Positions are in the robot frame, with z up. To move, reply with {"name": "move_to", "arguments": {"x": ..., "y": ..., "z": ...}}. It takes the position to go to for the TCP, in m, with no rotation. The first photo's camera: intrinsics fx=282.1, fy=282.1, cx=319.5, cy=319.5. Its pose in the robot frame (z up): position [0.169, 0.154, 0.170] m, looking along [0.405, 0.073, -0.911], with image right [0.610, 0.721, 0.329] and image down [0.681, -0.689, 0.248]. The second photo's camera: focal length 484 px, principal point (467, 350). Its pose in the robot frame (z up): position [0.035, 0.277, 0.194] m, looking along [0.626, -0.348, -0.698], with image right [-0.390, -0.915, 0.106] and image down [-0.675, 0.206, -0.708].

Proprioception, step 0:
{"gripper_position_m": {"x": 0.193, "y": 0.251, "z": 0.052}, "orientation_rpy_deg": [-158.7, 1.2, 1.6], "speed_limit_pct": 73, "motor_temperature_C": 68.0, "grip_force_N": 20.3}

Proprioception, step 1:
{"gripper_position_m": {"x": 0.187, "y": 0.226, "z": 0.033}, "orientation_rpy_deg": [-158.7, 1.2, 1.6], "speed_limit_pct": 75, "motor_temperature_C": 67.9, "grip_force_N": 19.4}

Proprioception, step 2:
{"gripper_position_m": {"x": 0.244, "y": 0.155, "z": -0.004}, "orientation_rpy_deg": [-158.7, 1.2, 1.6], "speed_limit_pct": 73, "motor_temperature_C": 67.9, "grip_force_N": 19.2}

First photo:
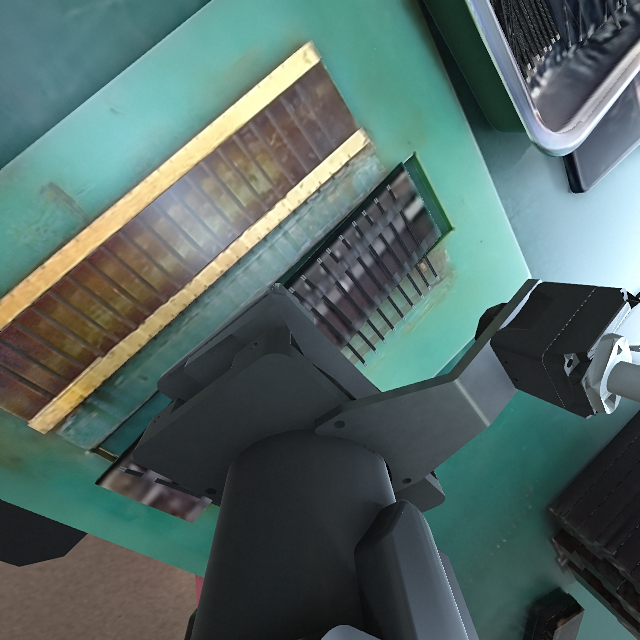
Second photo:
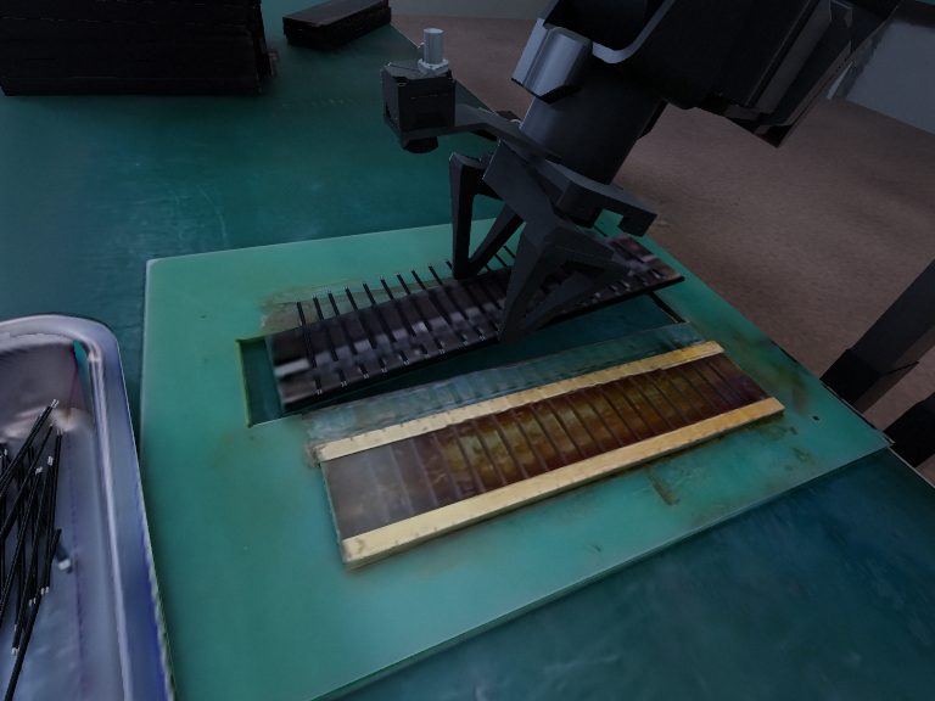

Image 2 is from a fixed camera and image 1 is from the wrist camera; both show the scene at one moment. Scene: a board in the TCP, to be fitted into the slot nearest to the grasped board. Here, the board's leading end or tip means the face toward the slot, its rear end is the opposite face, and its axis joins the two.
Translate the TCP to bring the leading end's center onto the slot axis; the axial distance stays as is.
{"name": "move_to", "arguments": {"x": 0.245, "y": 0.155, "z": -0.004}}

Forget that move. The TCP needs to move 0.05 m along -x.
{"name": "move_to", "arguments": {"x": 0.194, "y": 0.155, "z": -0.004}}
